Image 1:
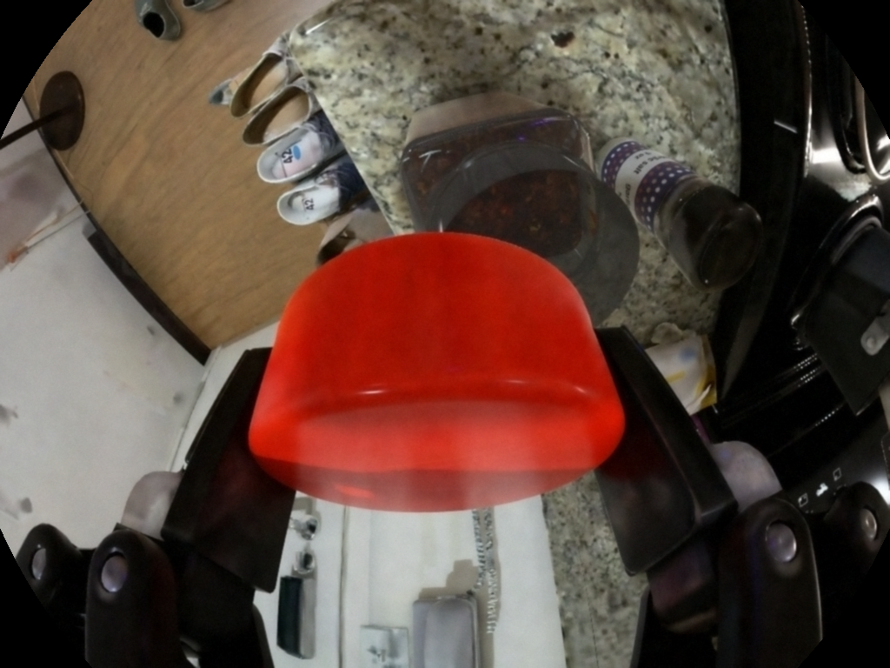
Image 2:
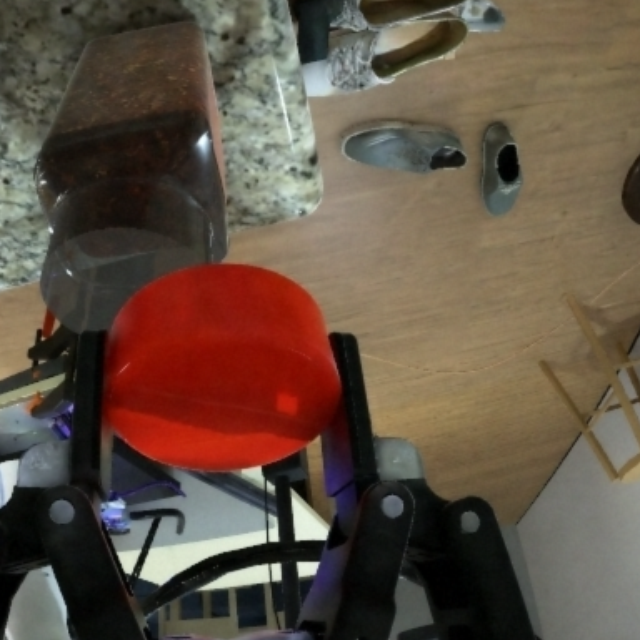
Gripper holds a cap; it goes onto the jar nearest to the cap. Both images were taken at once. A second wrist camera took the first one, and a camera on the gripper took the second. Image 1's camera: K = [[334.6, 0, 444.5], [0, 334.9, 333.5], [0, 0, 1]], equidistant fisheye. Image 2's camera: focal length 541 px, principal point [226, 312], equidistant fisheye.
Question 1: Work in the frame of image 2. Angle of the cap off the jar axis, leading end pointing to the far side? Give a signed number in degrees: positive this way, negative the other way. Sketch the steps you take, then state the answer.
If it were straight, the cap would be seen about 53° from end-on
It's seen about 47° from end-on
Its back end leans 53 - 47 = 6° to the near side, so its leading end points to the far side
So: +6

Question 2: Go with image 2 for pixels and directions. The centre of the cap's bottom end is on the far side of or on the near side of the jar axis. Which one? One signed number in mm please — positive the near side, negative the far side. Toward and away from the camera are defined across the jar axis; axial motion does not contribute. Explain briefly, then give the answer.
Image 2: leading end at [218, 344], jar at [126, 295]
Image 1: leading end at [435, 363], jar at [543, 277]
Let g be the gap along the axis, d the offset away from image 2's camera, and s the offset to the right in image 2
s ≈ 25.1 mm
In image 2 it looks 10.5 mm out along the axis: 0.74 g + 0.67 d - 0.07 s = 10.5
In image 1 it looks 5.4 mm out along the axis: 0.63 g - 0.68 d - 0.37 s = 5.4
Solving: g = 19.6 mm, d = -3.4 mm
So: +3.4
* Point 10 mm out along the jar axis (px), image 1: [556, 305]
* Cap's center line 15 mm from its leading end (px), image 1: [438, 440]
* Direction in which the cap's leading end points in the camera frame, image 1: [-0.05, -0.76, 0.65]
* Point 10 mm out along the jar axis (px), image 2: [124, 322]
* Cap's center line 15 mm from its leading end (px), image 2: [221, 390]
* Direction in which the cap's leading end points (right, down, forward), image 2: [-0.06, -0.69, 0.72]
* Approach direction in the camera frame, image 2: [-0.05, -0.76, 0.65]
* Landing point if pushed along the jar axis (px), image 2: [215, 289]
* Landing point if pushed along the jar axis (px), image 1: [432, 296]

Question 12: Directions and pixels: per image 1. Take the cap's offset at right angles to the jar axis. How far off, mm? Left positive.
25.2 mm

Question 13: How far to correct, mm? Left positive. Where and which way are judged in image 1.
-25.2 mm
